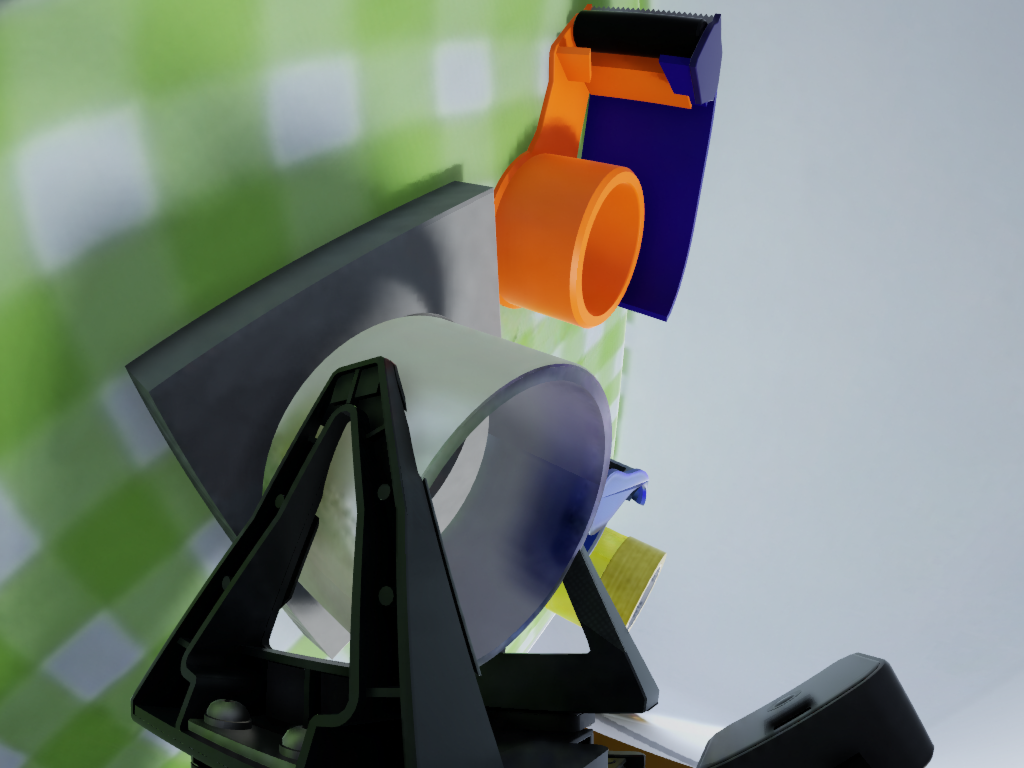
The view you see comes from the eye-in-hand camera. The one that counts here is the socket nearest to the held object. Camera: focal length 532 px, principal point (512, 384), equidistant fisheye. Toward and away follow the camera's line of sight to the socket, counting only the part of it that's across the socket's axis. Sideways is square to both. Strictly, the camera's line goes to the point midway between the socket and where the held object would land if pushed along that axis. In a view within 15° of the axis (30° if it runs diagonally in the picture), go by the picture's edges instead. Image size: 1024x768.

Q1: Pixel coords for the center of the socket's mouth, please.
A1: (400, 436)
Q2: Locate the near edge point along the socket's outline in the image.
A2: (324, 389)
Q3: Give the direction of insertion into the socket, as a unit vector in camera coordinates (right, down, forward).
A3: [-0.83, -0.34, 0.45]
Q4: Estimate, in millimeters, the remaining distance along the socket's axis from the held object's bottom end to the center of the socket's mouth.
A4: 24 mm
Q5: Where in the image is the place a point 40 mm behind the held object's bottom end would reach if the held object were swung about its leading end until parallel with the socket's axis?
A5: (517, 531)
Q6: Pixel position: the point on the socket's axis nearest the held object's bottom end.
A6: (453, 465)
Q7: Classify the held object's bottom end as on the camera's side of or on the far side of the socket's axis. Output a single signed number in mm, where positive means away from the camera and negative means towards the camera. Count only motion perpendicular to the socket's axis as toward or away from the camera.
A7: -29
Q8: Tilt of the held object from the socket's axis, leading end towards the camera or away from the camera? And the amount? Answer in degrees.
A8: Away, 8 degrees
